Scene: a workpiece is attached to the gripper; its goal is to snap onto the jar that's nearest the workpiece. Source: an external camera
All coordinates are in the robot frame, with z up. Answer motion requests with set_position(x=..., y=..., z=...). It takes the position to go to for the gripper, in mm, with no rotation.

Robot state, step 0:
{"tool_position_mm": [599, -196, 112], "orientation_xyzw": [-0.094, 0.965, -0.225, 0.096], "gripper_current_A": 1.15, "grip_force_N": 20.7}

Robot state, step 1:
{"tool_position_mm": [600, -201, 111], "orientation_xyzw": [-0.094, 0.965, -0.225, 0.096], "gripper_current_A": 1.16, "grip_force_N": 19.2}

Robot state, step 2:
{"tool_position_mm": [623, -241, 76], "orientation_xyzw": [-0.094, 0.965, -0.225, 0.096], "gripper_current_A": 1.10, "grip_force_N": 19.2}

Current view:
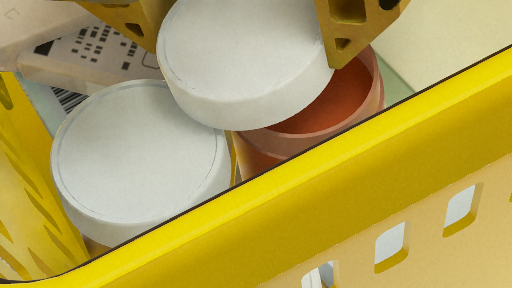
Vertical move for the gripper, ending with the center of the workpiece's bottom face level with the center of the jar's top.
set_position(x=623, y=-241, z=68)

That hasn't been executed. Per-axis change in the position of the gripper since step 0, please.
[24, -45, -36]

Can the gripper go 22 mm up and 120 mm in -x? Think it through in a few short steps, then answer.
Now at [623, -241, 76]
Move by [-120, 0, 22]
x: 623 - 120 = 503
y: -241 + 0 = -241
z: 76 + 22 = 98
Answer: set_position(x=503, y=-241, z=98)
